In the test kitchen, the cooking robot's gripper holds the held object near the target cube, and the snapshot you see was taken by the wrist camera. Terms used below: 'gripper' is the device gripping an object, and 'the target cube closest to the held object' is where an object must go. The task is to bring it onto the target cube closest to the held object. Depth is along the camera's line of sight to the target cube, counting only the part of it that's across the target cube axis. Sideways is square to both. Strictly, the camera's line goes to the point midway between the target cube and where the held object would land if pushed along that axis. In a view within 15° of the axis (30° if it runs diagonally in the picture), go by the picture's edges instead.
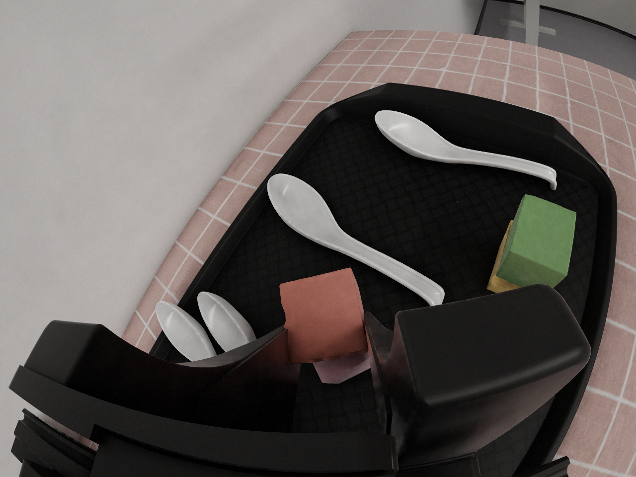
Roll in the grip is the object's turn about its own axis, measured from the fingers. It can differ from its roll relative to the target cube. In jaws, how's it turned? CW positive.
-6°
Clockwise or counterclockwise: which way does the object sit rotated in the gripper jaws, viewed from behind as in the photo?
Counterclockwise
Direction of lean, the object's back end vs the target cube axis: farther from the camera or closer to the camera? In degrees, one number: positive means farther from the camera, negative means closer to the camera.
-8
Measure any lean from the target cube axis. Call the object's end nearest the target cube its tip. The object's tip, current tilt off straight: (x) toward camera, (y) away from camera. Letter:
y
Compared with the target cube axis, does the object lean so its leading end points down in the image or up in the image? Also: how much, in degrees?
Up, 1°
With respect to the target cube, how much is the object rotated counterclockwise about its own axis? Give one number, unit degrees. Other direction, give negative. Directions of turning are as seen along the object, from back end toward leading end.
-17
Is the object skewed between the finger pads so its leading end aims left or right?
Right
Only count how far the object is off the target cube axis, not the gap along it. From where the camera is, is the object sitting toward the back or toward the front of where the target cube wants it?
back
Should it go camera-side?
Yes.
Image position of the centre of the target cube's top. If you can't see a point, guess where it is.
(335, 342)
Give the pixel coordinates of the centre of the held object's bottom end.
(333, 324)
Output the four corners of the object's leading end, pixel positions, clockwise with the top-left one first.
(298, 298), (358, 284), (372, 351), (308, 363)
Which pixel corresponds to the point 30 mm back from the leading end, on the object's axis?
(320, 315)
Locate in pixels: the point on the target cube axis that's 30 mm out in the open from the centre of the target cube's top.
(315, 333)
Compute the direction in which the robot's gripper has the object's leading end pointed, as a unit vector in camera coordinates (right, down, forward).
[0.24, 0.41, 0.88]
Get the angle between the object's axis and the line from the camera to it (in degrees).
13°
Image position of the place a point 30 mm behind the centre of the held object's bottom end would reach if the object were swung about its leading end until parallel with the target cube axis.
(312, 310)
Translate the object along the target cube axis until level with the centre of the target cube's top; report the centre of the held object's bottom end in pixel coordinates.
(337, 326)
